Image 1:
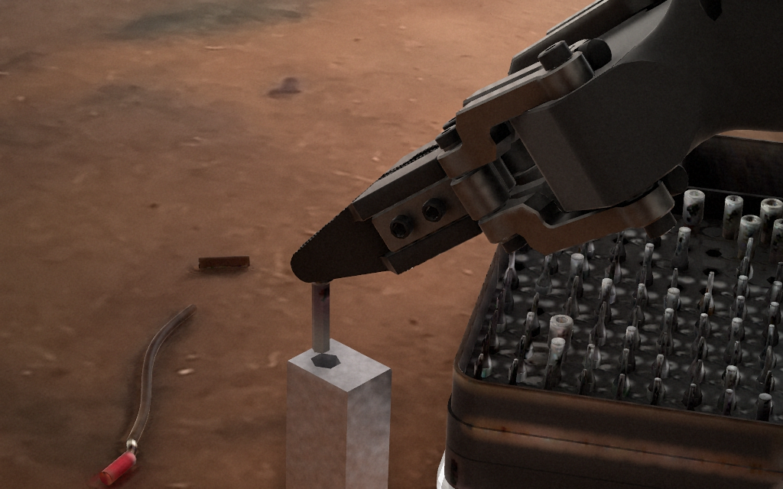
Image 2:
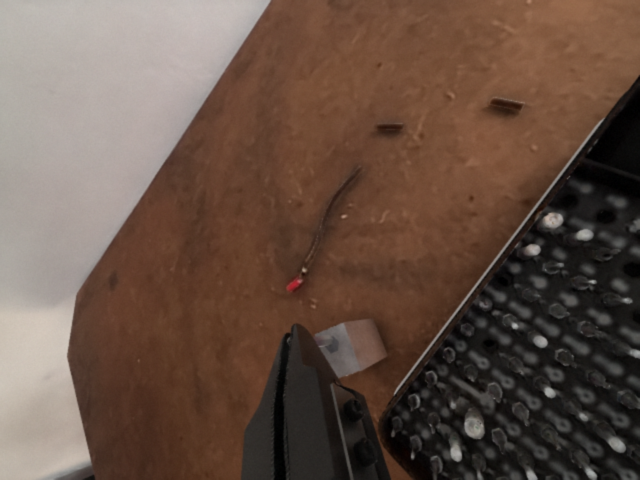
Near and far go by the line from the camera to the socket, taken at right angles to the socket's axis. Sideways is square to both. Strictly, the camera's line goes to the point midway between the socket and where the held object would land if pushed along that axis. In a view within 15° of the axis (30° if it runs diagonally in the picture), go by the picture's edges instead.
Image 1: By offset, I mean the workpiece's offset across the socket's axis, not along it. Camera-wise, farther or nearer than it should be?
Farther
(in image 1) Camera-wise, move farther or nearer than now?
Nearer
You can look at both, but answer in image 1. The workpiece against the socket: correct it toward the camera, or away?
toward the camera
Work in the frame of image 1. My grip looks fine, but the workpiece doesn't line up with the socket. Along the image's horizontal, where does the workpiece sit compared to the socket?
To the left of it.
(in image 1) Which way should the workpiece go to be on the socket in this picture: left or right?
right
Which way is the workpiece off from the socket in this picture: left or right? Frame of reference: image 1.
left
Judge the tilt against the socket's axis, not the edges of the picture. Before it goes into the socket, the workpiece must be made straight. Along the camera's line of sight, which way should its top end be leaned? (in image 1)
Toward the camera
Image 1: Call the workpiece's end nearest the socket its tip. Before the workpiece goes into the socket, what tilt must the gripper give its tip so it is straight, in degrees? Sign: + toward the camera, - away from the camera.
-2.1°
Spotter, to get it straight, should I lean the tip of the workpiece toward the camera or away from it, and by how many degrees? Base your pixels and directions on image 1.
Away from the camera, 2.1°
